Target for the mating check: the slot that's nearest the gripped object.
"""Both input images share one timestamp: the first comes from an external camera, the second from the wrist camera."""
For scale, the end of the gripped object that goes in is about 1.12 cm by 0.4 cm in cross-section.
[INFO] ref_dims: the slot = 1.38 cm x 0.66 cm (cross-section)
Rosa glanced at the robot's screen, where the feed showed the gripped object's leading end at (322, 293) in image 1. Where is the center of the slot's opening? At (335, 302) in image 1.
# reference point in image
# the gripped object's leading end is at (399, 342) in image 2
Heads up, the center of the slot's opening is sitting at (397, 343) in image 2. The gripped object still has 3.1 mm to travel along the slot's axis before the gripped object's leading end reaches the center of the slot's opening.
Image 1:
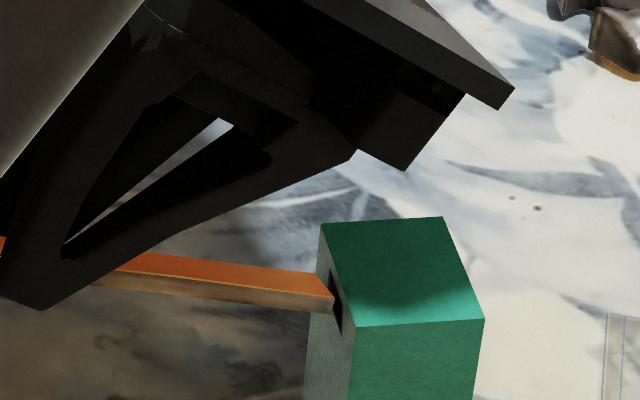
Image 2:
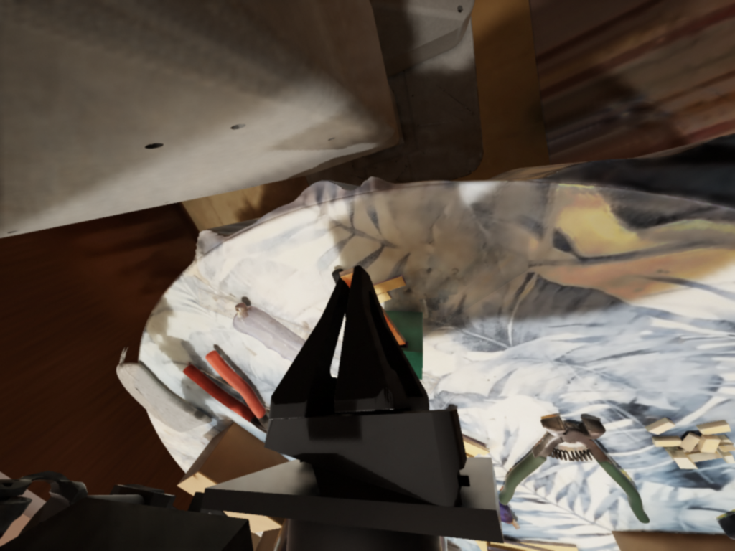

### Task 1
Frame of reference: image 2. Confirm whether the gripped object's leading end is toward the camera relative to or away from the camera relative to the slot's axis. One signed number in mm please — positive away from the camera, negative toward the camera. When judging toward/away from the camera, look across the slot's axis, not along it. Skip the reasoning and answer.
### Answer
-2.1

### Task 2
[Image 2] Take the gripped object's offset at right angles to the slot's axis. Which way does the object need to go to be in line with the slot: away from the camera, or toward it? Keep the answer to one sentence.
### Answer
It needs to go away from the camera.

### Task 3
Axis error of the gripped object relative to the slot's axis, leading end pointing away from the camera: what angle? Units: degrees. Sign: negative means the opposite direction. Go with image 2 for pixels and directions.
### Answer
23

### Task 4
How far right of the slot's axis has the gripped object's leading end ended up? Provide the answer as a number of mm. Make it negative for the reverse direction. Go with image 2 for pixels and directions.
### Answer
1.0

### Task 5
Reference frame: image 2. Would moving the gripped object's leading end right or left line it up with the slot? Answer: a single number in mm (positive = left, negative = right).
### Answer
1.0

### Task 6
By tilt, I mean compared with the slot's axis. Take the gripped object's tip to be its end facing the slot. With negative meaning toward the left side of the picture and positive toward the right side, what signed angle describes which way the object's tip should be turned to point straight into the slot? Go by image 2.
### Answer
-18°

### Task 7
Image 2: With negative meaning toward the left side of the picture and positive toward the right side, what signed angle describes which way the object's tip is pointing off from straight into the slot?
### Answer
+18°
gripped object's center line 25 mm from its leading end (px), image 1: (239, 283)
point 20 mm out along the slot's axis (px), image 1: (252, 308)
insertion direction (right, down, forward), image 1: [0.97, -0.06, 0.22]
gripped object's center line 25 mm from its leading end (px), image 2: (388, 329)
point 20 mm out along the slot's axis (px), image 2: (397, 324)
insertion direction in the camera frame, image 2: [0.08, 0.89, 0.44]
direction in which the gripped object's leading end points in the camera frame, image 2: [0.41, 0.61, 0.68]
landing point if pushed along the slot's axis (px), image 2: (399, 345)
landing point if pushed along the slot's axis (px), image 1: (335, 292)
